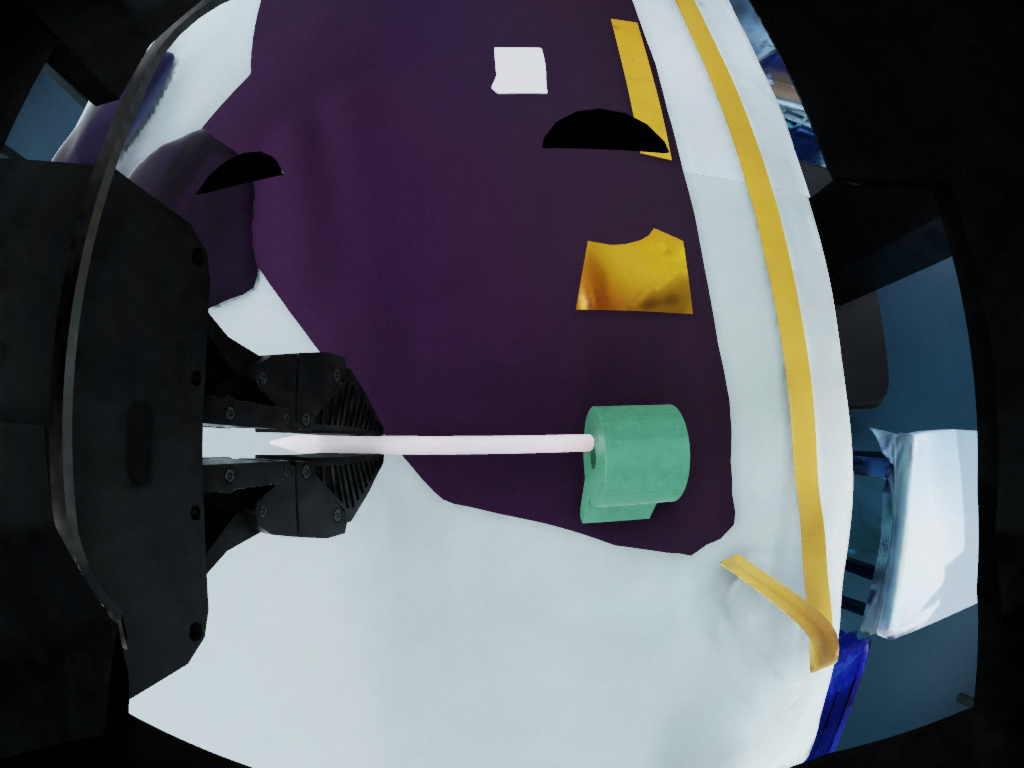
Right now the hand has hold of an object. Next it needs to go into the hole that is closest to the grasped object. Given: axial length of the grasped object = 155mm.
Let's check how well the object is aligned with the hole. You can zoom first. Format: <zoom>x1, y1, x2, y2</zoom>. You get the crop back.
<zoom>510, 390, 610, 490</zoom>
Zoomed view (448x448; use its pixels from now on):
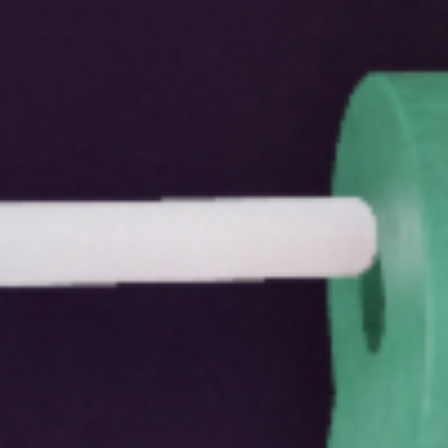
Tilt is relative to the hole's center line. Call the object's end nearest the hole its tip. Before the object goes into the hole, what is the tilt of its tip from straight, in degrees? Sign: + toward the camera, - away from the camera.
-9°
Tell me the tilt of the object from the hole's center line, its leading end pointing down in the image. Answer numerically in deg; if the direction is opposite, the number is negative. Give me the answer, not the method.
0
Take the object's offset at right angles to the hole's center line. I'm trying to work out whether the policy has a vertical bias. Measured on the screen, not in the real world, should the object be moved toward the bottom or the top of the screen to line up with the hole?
Bottom
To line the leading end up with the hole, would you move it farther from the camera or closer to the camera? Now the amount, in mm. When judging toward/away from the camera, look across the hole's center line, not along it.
Can't tell exactly from this view: somewhere between 6.0 mm closer and 4.0 mm farther. I'd look again from closer, or from another side.
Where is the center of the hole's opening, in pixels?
[372, 299]
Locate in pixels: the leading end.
[365, 235]
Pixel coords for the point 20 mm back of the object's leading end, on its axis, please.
[190, 240]
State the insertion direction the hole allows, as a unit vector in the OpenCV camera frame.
[1.00, -0.01, 0.04]
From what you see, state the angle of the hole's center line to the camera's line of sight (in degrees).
78
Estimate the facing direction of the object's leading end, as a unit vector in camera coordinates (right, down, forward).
[0.98, 0.01, 0.19]
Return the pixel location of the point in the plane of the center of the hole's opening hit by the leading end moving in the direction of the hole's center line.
[374, 235]
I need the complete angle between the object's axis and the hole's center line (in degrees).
9
